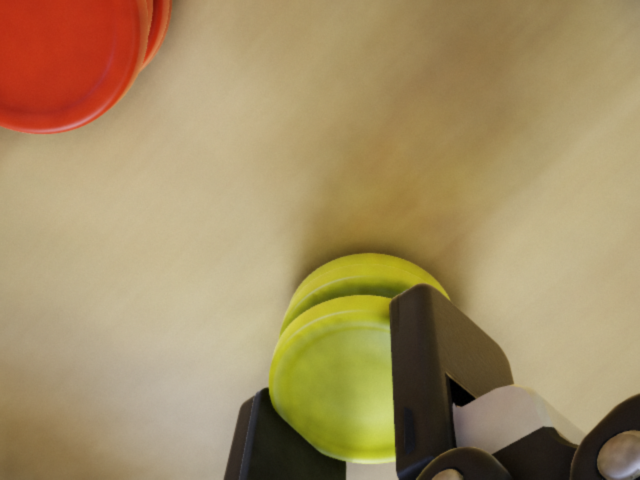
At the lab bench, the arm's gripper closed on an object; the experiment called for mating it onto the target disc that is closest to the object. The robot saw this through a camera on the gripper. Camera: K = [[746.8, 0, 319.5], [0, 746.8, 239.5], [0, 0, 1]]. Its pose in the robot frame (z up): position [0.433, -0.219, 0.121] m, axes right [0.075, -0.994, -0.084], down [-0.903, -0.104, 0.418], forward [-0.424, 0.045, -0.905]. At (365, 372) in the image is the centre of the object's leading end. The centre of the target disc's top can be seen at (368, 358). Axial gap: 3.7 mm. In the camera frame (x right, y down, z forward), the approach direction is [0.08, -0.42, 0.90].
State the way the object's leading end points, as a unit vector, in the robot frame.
[0.06, 0.00, -1.00]
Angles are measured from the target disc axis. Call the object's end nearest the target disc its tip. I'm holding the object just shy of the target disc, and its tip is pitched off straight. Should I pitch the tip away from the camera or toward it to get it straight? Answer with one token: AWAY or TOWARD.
AWAY
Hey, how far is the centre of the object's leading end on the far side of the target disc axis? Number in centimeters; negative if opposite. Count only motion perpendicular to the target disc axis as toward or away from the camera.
0.03
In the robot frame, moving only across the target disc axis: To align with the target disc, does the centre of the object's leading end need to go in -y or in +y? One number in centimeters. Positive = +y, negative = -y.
-0.03
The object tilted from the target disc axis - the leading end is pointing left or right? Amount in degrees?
0°
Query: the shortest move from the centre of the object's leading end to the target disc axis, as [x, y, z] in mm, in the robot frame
[0.3, -0.3, 0.0]
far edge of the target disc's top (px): (364, 432)
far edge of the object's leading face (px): (362, 443)
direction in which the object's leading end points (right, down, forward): [0.09, -0.47, 0.88]
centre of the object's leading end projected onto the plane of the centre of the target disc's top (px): (366, 359)
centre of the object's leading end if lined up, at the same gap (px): (367, 370)
